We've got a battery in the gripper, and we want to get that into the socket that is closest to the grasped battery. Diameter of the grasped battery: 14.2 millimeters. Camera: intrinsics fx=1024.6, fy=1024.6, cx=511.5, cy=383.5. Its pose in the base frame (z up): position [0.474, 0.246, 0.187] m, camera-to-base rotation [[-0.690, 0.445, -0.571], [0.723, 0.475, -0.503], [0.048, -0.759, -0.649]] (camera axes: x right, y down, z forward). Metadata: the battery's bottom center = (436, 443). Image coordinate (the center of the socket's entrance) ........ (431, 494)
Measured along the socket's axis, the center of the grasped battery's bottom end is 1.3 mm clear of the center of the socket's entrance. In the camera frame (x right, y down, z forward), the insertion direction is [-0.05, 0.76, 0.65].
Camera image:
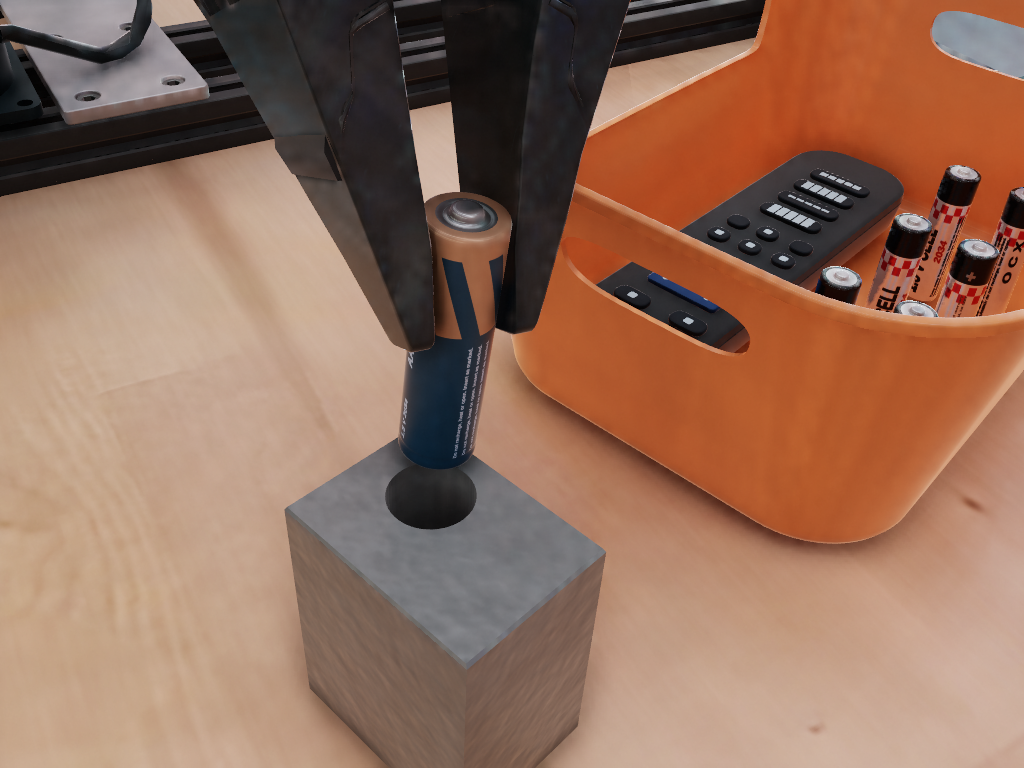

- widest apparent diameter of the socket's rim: 92 px
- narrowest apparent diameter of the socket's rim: 67 px
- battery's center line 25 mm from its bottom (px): (450, 337)
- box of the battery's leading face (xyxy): [398, 416, 475, 471]
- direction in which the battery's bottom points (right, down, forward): [-0.14, 0.75, 0.65]
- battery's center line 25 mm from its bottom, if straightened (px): (436, 335)
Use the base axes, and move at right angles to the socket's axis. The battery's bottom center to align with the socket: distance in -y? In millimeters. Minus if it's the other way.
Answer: -7.8
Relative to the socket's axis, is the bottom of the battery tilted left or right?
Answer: left
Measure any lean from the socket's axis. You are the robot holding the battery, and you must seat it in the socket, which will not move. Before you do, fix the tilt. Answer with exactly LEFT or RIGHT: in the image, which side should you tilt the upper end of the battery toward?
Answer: LEFT
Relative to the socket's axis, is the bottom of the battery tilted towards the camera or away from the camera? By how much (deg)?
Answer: 1° away
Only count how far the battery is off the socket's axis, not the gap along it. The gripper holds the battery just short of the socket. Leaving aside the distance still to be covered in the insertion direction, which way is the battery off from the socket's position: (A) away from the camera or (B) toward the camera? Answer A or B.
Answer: A
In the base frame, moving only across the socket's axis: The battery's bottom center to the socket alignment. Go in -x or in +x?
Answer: +x
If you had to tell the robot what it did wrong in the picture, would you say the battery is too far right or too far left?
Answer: I'd say it's too far right.
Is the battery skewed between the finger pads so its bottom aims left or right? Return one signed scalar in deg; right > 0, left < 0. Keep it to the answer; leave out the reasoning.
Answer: 1
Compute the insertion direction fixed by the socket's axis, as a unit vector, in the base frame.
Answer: [0.00, 0.00, -1.00]
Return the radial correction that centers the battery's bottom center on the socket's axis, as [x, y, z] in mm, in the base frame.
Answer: [8.7, 7.8, 0.0]
